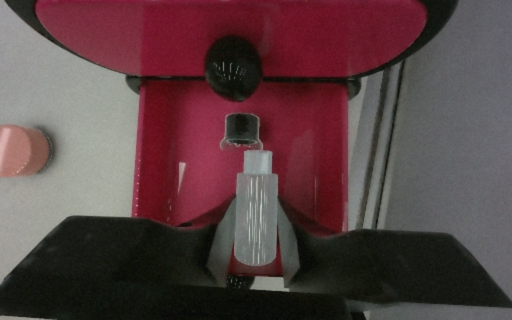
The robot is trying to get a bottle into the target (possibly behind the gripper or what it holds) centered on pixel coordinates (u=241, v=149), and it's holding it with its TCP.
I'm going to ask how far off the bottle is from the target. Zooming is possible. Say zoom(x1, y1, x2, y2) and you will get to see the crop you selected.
zoom(190, 120, 330, 260)
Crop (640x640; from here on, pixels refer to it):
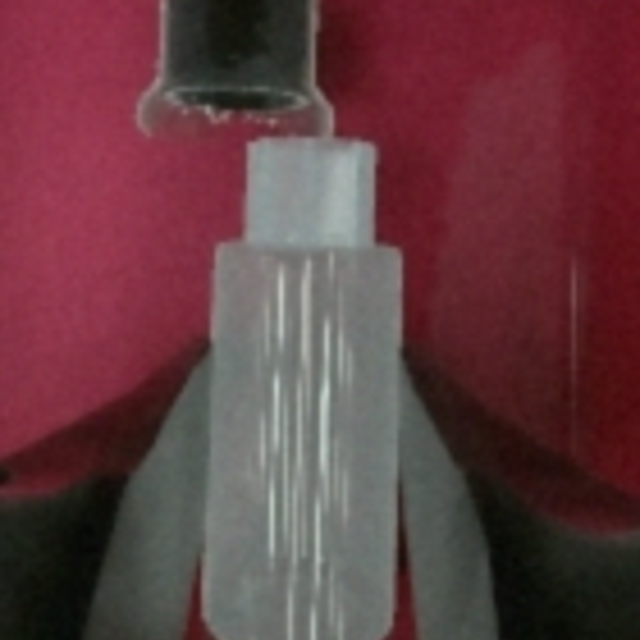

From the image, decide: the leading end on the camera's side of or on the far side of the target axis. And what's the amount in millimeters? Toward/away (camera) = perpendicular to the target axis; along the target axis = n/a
Can't tell exactly from this view: probably between 15 mm to the camera's side and 13 mm to the far side. I'd look again from closer, or from another side.

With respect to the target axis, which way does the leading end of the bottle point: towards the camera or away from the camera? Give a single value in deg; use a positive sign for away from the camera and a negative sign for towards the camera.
0

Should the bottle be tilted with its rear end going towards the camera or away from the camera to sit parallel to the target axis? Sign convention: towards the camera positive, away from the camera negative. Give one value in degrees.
0

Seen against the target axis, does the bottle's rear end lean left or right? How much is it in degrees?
0 degrees
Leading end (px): [311, 144]
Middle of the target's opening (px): [236, 133]
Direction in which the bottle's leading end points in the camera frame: [0.03, -1.00, 0.05]
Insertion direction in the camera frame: [0.03, -1.00, 0.06]
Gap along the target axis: 2 mm
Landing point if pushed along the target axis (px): [312, 133]
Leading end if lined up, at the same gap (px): [236, 143]
